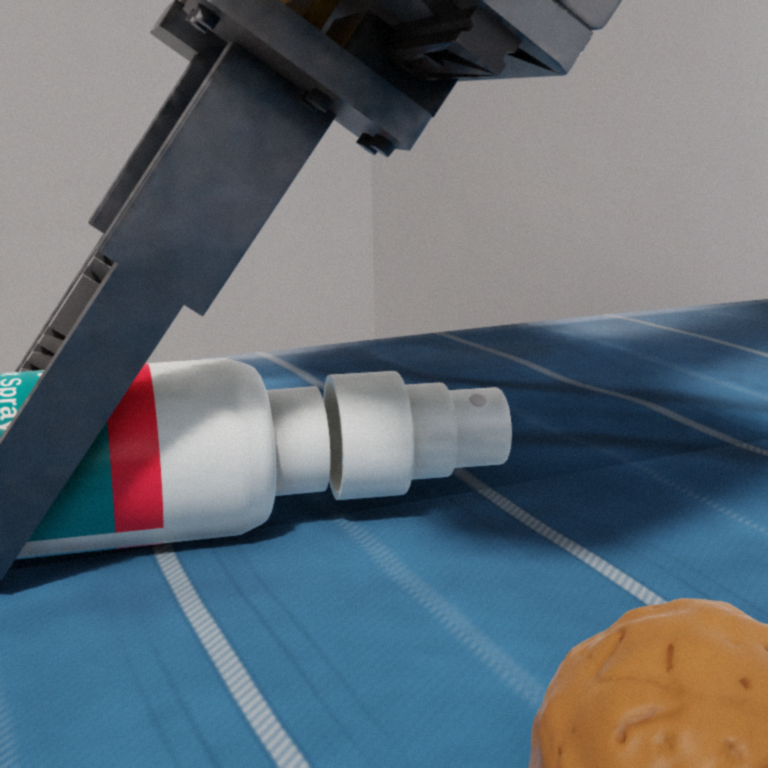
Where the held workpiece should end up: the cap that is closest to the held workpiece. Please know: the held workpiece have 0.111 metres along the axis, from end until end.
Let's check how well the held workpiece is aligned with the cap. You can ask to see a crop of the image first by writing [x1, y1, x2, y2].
[10, 270, 440, 700]
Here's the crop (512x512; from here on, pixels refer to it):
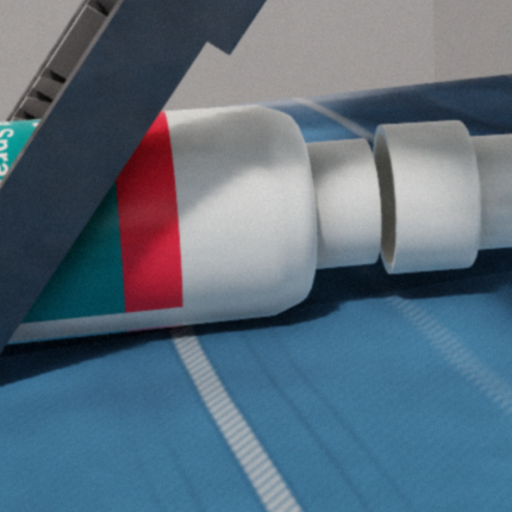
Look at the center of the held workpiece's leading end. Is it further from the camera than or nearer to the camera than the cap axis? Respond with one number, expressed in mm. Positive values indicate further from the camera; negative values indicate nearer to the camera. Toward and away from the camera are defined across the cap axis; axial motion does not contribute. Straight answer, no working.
0.1
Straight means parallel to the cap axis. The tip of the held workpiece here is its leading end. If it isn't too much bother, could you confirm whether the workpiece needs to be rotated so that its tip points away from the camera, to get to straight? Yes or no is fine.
No
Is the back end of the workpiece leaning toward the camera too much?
Yes
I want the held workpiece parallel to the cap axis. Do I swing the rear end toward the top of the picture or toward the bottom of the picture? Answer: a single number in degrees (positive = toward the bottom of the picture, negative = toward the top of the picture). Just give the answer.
-1
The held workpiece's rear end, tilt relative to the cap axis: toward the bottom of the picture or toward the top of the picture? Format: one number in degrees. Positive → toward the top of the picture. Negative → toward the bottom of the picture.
-1
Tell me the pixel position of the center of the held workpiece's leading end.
(368, 200)
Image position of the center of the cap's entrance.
(384, 199)
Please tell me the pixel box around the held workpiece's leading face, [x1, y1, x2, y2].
[355, 138, 381, 263]
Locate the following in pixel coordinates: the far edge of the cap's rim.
(374, 199)
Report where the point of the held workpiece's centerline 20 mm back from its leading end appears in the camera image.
(245, 211)
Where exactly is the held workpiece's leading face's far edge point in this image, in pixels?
(356, 201)
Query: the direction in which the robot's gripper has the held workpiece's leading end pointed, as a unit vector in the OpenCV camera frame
[0.97, -0.07, 0.24]
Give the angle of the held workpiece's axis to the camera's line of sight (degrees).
79
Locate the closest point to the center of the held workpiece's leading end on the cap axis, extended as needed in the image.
(368, 200)
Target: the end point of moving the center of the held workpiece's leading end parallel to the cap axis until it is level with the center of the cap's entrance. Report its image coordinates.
(384, 199)
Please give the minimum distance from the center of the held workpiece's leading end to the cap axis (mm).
0.2
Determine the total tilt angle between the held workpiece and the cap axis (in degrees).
3
